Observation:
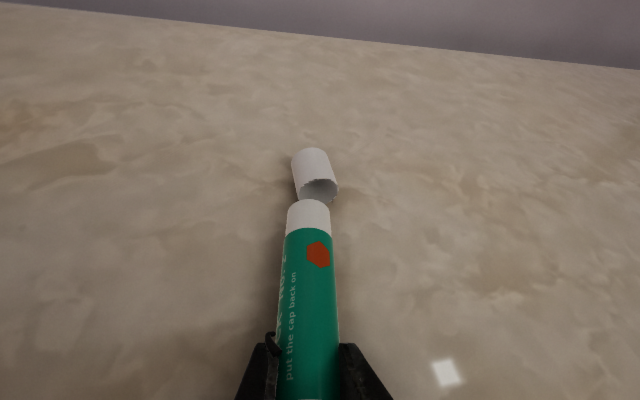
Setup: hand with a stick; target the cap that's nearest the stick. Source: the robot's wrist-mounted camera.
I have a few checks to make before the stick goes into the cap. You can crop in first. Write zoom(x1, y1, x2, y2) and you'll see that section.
zoom(220, 140, 450, 370)
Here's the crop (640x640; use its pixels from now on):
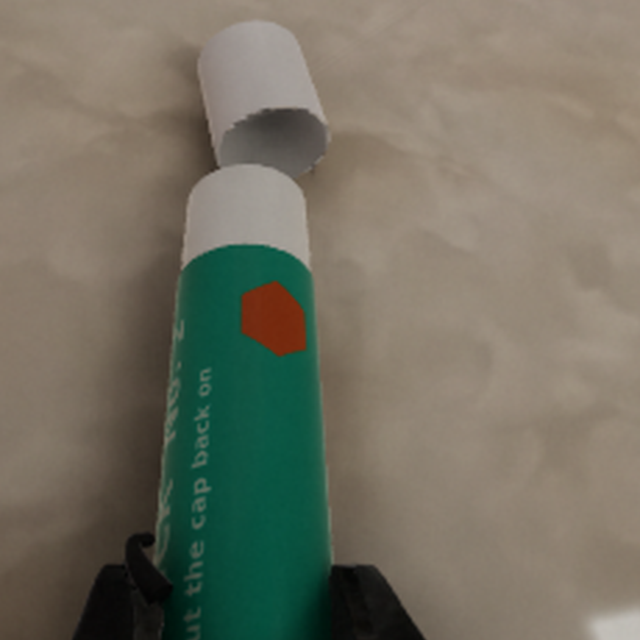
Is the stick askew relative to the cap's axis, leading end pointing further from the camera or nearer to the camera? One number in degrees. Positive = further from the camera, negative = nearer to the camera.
8
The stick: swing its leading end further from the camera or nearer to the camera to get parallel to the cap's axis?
nearer
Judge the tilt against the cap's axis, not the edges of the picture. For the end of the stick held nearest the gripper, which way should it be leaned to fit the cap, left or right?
right
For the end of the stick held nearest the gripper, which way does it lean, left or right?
left
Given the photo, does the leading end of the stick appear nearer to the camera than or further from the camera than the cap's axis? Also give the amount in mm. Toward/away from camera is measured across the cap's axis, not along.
nearer, 3.6 mm
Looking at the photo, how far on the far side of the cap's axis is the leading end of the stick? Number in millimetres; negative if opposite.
-3.6
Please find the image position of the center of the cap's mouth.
(273, 147)
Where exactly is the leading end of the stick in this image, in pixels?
(246, 205)
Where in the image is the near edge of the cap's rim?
(265, 110)
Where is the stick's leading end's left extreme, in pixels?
(189, 212)
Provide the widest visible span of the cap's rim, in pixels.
111 px
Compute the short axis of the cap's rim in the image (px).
72 px
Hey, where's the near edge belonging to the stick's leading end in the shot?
(236, 163)
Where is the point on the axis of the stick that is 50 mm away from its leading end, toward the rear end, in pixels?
(244, 538)
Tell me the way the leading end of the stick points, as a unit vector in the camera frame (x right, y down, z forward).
[-0.02, -0.69, 0.72]
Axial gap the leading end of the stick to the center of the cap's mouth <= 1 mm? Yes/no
no
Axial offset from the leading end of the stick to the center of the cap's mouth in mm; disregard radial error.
12.8 mm
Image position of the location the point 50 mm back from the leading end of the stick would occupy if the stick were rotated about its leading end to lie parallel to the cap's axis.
(327, 544)
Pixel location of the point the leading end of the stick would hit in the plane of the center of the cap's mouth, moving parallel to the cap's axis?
(232, 143)
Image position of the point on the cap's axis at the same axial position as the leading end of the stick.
(290, 208)
